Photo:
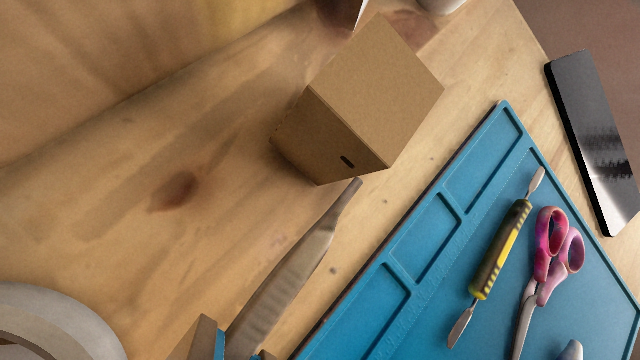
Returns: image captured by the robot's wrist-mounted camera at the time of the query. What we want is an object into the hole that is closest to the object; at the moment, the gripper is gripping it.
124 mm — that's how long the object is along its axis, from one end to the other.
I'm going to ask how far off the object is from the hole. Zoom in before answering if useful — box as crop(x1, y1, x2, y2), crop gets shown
crop(310, 130, 440, 260)
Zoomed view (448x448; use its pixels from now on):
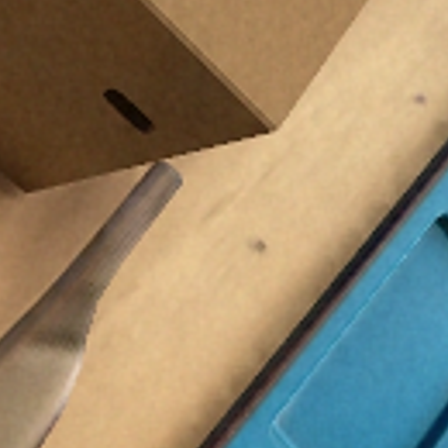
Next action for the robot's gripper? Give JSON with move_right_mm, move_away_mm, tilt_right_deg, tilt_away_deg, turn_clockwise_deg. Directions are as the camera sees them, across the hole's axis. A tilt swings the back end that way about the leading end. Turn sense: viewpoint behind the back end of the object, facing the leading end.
{"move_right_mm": -6.8, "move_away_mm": 3.5, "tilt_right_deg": 0, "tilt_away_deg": -7, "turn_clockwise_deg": 0}
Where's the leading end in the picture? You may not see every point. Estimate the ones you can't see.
[172, 166]
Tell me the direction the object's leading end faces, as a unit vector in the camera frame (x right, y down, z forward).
[0.60, -0.77, 0.19]
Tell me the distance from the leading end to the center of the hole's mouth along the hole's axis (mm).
4 mm
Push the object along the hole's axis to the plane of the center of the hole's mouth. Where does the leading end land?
[192, 139]
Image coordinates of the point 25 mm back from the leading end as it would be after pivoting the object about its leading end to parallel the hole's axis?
[22, 372]
